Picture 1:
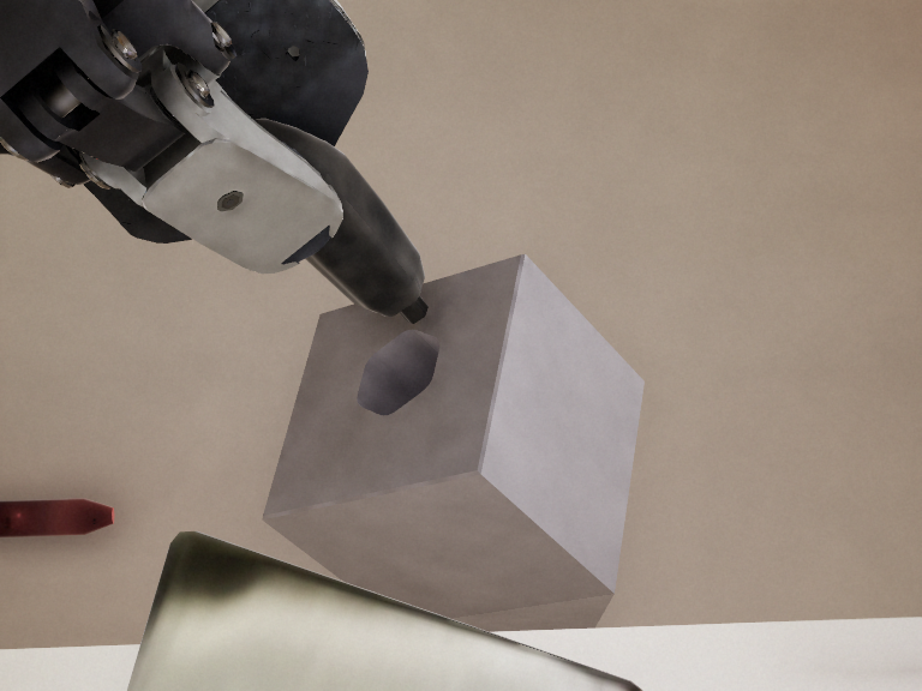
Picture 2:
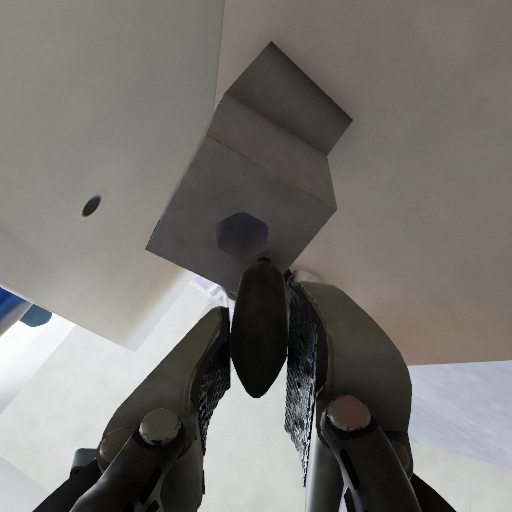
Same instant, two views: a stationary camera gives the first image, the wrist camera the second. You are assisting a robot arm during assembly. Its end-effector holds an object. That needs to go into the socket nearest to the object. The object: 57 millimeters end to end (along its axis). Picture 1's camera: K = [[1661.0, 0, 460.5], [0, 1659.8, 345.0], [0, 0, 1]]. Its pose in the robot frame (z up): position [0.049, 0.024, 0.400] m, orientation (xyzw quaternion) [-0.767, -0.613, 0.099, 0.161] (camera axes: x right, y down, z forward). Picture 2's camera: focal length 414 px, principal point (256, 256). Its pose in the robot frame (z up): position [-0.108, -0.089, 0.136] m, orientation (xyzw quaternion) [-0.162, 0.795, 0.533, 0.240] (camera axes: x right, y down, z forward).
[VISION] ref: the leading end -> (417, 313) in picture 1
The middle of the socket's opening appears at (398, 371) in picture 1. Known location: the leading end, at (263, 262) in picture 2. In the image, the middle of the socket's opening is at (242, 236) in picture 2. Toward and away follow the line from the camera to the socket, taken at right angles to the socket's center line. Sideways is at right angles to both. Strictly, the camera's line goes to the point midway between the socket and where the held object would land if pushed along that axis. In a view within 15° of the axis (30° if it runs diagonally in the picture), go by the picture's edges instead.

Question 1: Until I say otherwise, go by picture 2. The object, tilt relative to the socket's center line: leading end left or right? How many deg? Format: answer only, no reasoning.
Left, 1 degree
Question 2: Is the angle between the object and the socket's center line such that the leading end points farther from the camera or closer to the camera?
Closer
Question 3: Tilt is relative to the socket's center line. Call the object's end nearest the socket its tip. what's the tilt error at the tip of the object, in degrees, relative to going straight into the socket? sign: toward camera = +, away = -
+4°
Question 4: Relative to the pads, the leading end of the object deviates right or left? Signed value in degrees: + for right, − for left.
1
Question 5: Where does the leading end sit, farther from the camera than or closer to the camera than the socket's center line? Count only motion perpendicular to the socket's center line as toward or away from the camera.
Farther
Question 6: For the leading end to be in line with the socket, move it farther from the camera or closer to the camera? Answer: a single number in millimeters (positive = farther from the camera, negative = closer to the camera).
-9
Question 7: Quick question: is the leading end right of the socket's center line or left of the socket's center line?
Right
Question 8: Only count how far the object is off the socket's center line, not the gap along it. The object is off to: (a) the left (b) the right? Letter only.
b
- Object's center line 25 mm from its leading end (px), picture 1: (348, 235)
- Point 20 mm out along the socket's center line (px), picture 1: (337, 316)
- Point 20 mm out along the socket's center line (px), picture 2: (237, 269)
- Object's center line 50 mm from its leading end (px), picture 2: (257, 373)
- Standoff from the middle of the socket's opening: 3 mm
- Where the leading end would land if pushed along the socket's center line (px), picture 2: (264, 257)
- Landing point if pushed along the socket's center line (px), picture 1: (424, 320)
